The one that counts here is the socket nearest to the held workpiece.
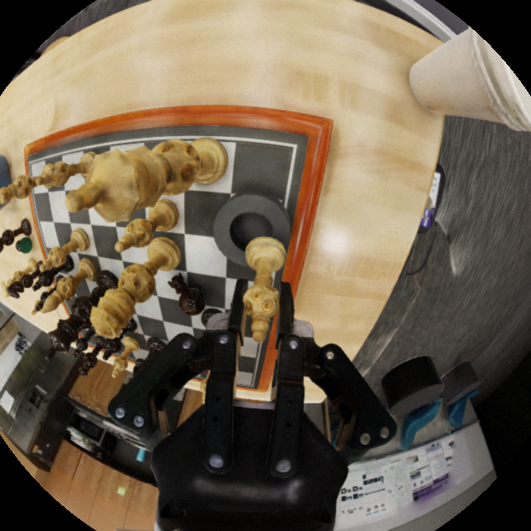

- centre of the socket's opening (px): x=251, y=233
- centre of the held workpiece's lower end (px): x=265, y=251
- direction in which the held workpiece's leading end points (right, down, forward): [0.05, -0.72, 0.70]
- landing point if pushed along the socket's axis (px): x=266, y=245
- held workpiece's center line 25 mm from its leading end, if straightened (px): x=263, y=270
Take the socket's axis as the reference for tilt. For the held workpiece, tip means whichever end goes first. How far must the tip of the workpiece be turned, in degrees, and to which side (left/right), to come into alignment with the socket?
3 degrees, right
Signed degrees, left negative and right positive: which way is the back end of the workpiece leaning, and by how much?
+3°
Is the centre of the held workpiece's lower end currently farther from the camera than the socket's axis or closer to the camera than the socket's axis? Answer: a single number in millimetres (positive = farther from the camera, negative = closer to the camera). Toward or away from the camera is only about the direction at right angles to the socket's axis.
7.6
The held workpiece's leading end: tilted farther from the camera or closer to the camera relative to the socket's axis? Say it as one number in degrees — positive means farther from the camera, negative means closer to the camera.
-15
